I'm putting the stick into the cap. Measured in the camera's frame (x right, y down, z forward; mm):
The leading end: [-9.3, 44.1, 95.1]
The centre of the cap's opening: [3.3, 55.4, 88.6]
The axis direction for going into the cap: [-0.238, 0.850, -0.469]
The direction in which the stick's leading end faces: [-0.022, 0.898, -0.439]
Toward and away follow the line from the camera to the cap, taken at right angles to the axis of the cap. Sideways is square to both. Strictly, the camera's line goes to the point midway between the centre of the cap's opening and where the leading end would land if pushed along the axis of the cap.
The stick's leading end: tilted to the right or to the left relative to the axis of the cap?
Right
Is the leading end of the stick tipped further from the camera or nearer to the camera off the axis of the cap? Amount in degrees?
3° further
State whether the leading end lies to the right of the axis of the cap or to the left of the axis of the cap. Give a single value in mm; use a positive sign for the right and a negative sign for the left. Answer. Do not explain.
-15.3
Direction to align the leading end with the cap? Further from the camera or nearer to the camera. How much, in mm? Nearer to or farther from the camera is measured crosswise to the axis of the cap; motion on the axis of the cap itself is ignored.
0.6 mm nearer
